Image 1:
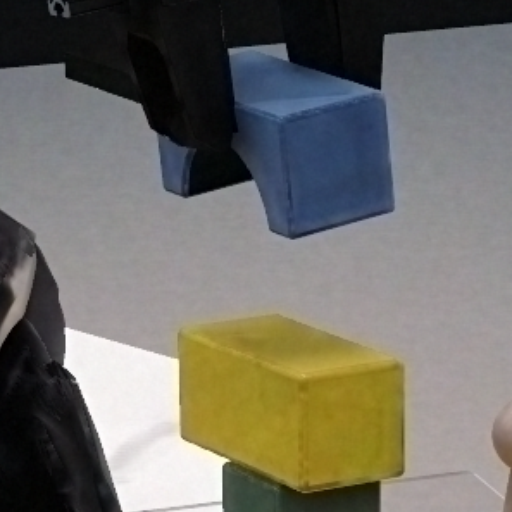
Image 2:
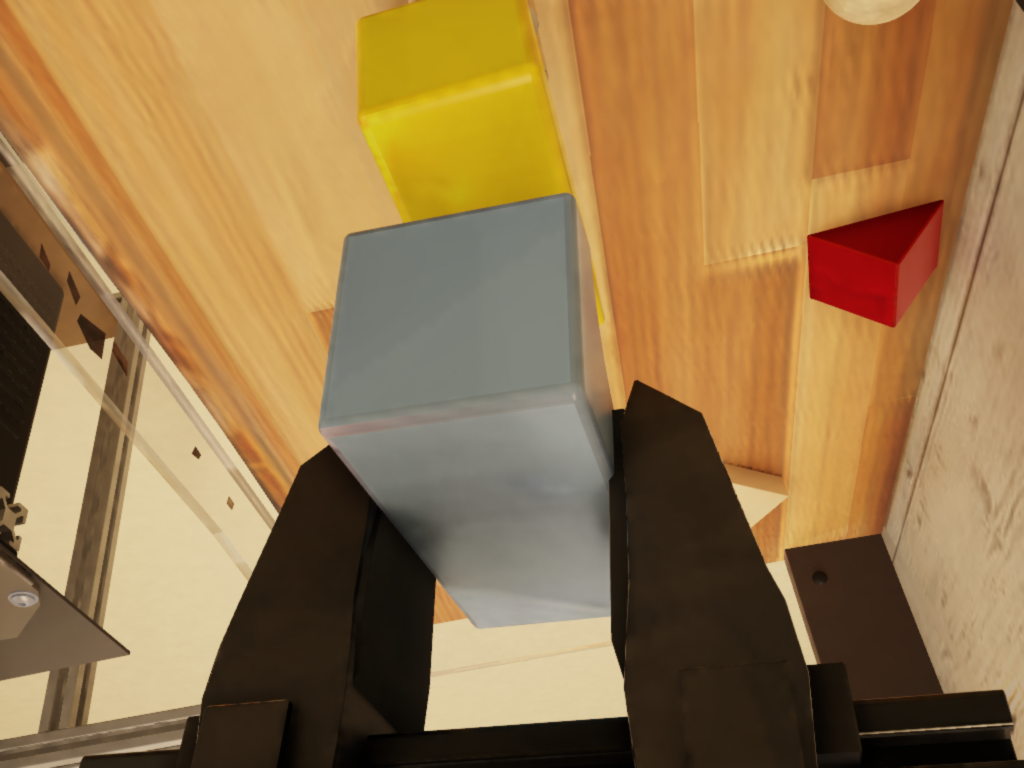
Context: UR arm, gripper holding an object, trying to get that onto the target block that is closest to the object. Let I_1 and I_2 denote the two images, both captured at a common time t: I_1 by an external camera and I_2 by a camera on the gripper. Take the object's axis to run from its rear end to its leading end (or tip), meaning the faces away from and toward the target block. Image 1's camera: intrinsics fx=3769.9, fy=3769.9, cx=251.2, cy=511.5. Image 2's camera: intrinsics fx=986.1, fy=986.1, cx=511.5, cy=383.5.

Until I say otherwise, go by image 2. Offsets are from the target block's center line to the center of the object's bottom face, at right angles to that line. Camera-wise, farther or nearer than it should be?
Nearer
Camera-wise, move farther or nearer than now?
Farther
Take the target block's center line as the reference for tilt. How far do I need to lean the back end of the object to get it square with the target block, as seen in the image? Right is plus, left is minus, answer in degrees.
7°
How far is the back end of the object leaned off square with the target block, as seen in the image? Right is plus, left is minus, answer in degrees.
-7°
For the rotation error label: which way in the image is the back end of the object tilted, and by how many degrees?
Left, 7°
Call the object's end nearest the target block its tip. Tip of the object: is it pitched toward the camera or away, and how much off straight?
Toward, 3°
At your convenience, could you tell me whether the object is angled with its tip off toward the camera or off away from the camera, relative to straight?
Toward
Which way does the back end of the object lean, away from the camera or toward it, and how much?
Away from the camera, 3 degrees.
